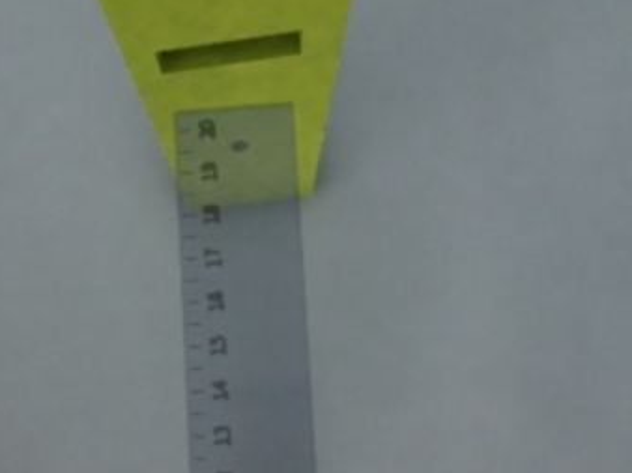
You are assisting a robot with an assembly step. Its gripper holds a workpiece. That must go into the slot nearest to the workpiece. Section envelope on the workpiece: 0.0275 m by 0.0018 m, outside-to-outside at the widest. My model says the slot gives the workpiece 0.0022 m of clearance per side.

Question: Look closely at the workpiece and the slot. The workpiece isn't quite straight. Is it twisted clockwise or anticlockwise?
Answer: clockwise
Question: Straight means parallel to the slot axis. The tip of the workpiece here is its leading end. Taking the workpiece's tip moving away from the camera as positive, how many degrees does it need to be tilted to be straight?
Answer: -3°
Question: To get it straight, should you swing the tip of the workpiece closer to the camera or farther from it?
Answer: closer
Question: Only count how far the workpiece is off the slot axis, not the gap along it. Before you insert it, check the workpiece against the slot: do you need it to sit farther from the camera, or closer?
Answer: Closer
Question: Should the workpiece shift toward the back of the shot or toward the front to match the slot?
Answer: Toward the front
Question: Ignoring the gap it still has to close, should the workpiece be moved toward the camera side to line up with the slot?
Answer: Yes
